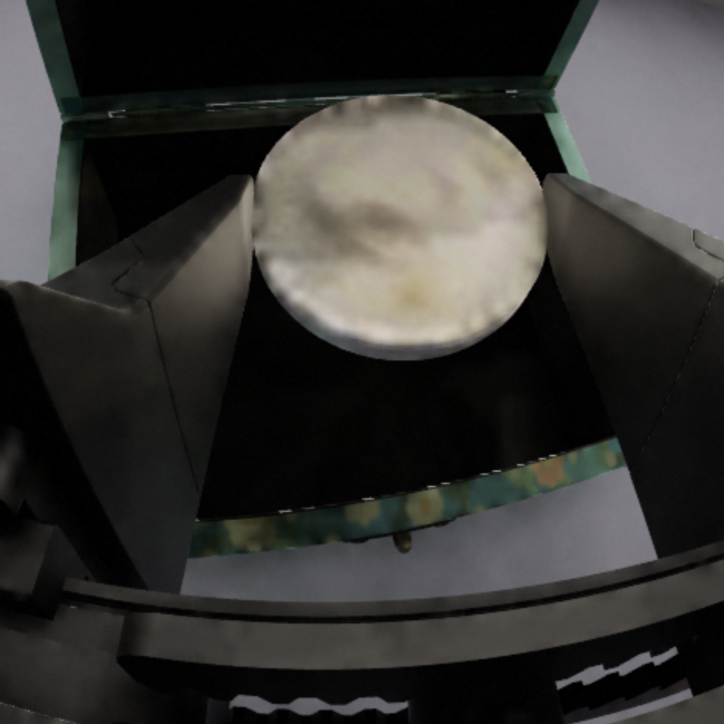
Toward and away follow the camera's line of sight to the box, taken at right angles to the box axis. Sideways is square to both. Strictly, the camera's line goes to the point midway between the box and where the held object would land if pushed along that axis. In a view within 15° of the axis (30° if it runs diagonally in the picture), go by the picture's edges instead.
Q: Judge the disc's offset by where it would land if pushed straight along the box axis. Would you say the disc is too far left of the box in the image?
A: No
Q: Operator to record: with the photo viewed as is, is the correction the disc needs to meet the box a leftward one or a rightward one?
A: Leftward
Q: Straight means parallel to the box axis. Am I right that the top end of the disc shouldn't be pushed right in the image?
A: No
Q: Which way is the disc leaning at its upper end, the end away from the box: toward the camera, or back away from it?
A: Back away from it
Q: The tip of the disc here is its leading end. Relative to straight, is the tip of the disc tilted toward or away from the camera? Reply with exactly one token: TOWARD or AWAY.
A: TOWARD
